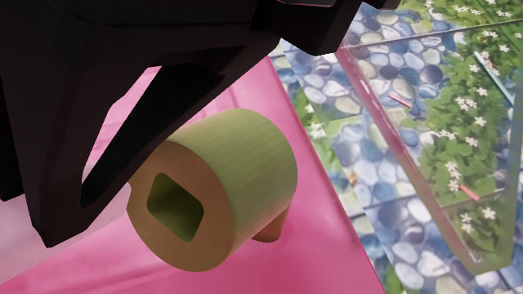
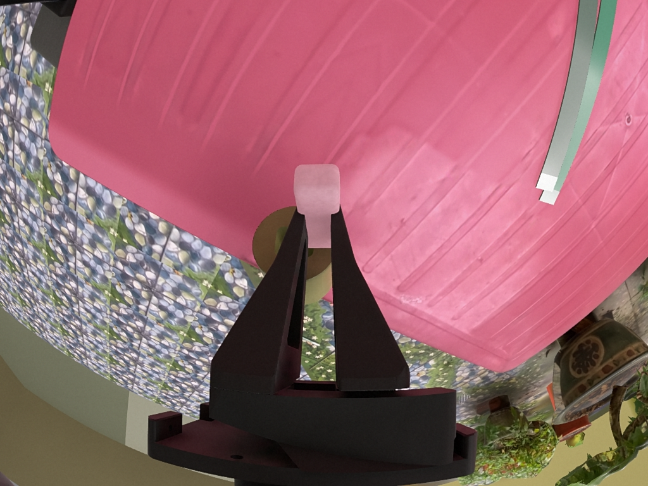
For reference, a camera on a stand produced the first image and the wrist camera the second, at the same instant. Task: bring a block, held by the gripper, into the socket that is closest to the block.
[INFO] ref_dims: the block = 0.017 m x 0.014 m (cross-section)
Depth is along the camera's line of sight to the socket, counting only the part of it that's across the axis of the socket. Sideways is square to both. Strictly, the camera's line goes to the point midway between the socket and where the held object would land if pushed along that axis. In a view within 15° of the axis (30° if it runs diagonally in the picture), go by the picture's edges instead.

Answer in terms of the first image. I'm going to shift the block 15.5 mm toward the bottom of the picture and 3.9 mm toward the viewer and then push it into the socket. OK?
Not yet. Twist the block 2° clockwise, as seen from its tail end. Then make that move, and slide it straight in.
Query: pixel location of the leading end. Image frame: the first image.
x=112, y=186
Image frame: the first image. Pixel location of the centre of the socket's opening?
x=174, y=207
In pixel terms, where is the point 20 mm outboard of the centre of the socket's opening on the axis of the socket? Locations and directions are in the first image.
x=131, y=233
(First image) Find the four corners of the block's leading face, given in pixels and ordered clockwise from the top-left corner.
x=98, y=157, x=135, y=184, x=126, y=216, x=91, y=188
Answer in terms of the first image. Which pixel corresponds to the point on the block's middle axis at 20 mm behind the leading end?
x=60, y=211
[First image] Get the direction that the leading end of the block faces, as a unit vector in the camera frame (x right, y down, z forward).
[0.48, -0.28, 0.83]
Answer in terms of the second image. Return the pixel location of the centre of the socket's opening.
x=294, y=241
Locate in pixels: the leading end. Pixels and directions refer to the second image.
x=321, y=237
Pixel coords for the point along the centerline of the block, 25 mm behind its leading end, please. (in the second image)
x=319, y=211
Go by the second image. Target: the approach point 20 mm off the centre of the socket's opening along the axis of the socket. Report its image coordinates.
x=291, y=223
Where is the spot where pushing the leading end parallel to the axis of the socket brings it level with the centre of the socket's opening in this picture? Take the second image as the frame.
x=321, y=250
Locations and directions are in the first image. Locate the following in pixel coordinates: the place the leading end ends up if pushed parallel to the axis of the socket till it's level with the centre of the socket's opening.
x=145, y=171
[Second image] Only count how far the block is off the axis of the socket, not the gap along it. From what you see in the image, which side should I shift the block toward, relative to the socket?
The left
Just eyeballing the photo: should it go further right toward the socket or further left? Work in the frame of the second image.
It should go further left.
